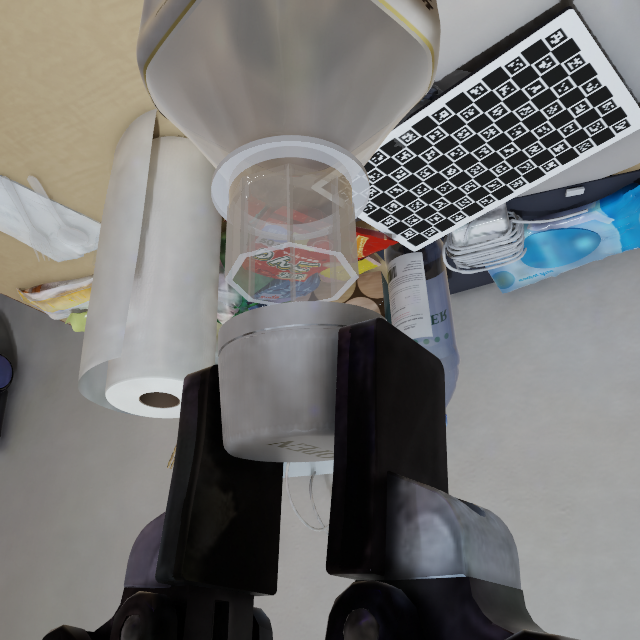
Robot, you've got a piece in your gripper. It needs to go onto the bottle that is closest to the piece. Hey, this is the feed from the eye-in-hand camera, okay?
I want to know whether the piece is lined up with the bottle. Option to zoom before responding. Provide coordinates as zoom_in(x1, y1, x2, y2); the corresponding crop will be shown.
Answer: zoom_in(140, 180, 470, 510)
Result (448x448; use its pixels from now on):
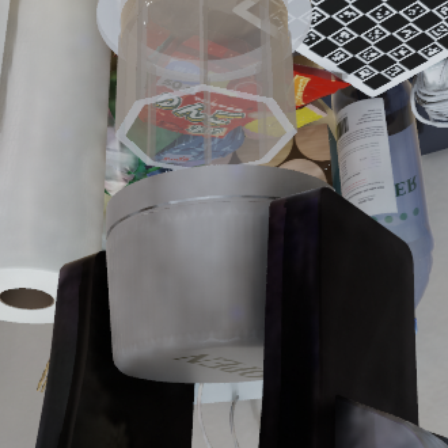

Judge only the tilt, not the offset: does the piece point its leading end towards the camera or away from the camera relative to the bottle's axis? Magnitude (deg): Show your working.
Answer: If it were straight, the piece would be seen about 65° from end-on
It's seen about 71° from end-on
Its tail end leans 71 - 65 = 6° away from the camera, so its leading end points towards the camera
=> 6° towards

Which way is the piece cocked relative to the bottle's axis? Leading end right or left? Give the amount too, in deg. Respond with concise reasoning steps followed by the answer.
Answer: Leading end at (222, 207)
20 mm back along its center line: (229, 357)
If it were straight, that would be at (225, 354)
The difference has a component of 3.7 px right
At about 7.99 px/mm, that's 3.7 / 7.99 = 0.5 mm
Its tail end leans asin(0.5 / 20) = 1° that way, so its leading end points left
=> 1° left

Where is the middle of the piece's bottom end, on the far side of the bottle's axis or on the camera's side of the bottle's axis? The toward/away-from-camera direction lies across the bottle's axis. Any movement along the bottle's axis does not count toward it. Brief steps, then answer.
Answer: Leading end at (222, 207), bottle at (206, 133)
Gap along the axis ≈ 12.8 mm
Pushed straight on, it lands at (221, 125)
Its miss has a component of 8.1 px towards the camera
Scale that way ≈ 3.53 px/mm
Offset = 8.1 / 3.53 = 2.3 mm
=> camera's side

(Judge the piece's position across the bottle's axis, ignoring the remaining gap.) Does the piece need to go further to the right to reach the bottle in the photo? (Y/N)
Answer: N

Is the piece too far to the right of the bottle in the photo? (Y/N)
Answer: Y
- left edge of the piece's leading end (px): (105, 212)
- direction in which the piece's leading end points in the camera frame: [-0.05, -0.94, 0.34]
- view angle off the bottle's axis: 60°
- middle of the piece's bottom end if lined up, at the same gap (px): (207, 215)
